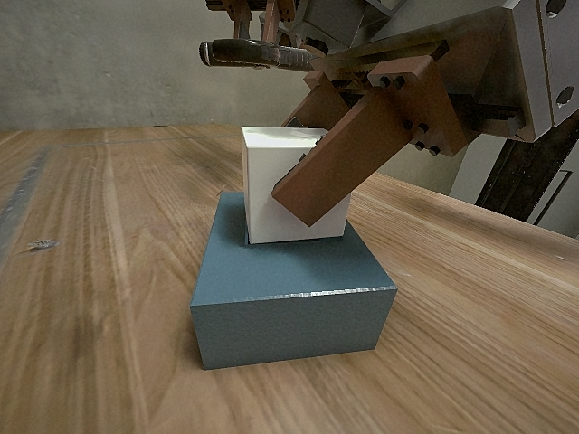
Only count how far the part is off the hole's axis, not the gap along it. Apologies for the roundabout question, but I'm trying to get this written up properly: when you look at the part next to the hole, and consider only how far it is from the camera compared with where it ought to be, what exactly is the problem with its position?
It's too close to the camera
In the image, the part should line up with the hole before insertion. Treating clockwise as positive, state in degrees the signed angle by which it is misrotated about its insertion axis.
-5°
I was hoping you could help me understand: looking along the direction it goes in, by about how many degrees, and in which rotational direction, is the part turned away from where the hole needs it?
5° counterclockwise
